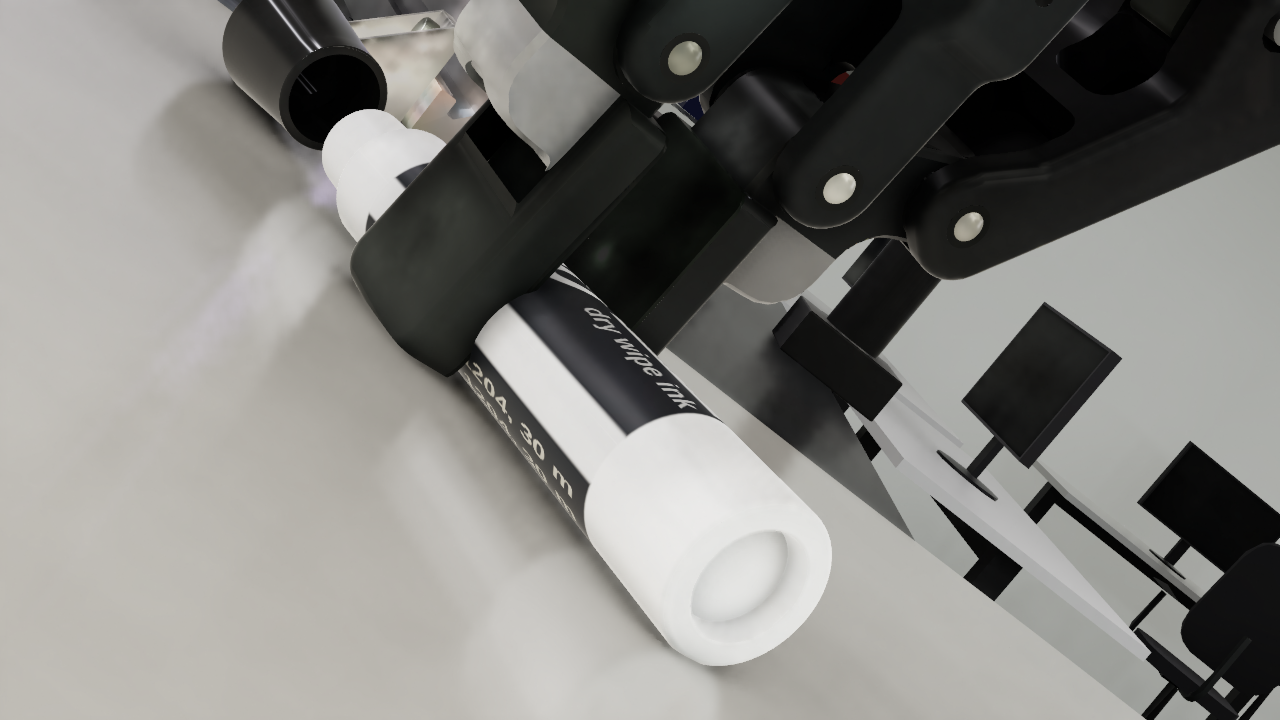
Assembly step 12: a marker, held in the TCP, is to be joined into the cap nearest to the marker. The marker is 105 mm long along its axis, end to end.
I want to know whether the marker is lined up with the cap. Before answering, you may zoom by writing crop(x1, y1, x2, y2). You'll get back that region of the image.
crop(210, 30, 410, 230)
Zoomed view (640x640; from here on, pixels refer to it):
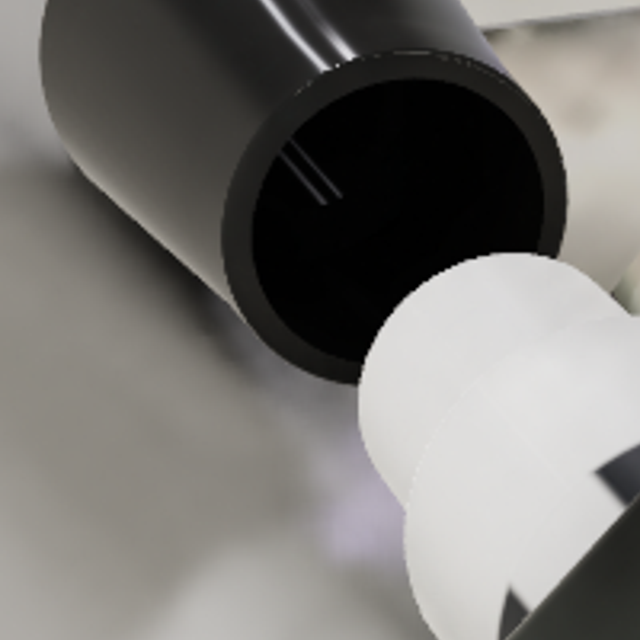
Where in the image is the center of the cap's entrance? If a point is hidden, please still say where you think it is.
[398, 222]
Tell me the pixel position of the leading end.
[496, 388]
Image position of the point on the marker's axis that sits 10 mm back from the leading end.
[581, 485]
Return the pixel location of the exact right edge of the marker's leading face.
[633, 359]
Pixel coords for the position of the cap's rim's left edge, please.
[250, 251]
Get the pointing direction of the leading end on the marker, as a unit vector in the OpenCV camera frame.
[-0.45, -0.47, 0.76]
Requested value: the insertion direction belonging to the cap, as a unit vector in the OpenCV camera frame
[-0.44, -0.47, 0.76]
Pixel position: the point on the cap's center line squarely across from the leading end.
[513, 354]
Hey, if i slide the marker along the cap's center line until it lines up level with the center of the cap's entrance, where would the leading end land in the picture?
[382, 255]
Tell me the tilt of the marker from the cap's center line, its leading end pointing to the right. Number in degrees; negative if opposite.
0
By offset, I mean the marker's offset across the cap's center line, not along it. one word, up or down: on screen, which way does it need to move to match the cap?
up
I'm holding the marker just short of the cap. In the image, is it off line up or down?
down
